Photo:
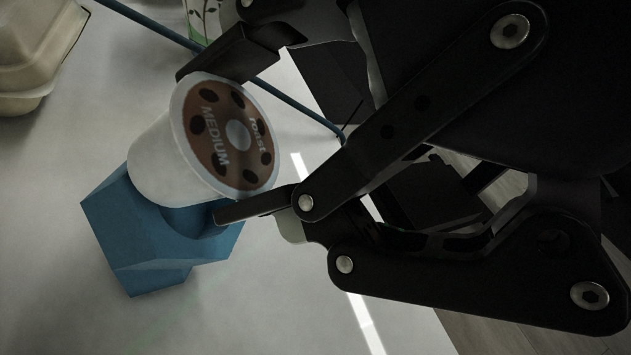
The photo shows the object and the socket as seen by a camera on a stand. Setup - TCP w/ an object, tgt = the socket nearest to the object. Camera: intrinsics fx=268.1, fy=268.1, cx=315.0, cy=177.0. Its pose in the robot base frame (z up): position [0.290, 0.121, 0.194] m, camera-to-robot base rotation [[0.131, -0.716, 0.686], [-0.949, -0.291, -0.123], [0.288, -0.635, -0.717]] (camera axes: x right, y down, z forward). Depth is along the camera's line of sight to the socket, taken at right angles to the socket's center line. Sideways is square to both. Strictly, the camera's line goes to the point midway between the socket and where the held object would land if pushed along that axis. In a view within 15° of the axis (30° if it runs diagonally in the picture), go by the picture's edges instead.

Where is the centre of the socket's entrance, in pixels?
[200, 195]

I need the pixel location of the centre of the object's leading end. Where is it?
[169, 169]

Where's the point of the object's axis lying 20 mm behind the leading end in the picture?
[197, 155]

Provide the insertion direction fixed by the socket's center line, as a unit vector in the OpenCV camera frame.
[-0.83, 0.29, 0.49]

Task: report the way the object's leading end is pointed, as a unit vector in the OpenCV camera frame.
[-0.83, 0.28, 0.47]

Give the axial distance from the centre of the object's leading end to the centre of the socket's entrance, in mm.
3 mm

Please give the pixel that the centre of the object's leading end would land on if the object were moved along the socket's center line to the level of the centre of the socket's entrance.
[166, 170]

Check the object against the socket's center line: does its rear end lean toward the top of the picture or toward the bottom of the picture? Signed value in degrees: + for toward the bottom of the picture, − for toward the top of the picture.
1

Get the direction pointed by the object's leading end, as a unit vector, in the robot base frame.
[0.02, 0.65, -0.76]

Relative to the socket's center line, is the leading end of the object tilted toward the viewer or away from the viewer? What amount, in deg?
toward, 1°

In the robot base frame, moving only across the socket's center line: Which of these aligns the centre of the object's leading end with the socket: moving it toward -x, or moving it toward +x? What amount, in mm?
+x, 1 mm

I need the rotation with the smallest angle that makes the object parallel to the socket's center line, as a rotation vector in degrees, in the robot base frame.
[-1, 0, 0]

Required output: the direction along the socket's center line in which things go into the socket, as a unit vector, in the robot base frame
[0.02, 0.64, -0.77]

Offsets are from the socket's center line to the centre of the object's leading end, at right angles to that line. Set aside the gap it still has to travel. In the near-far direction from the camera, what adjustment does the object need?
Move it farther from the camera.
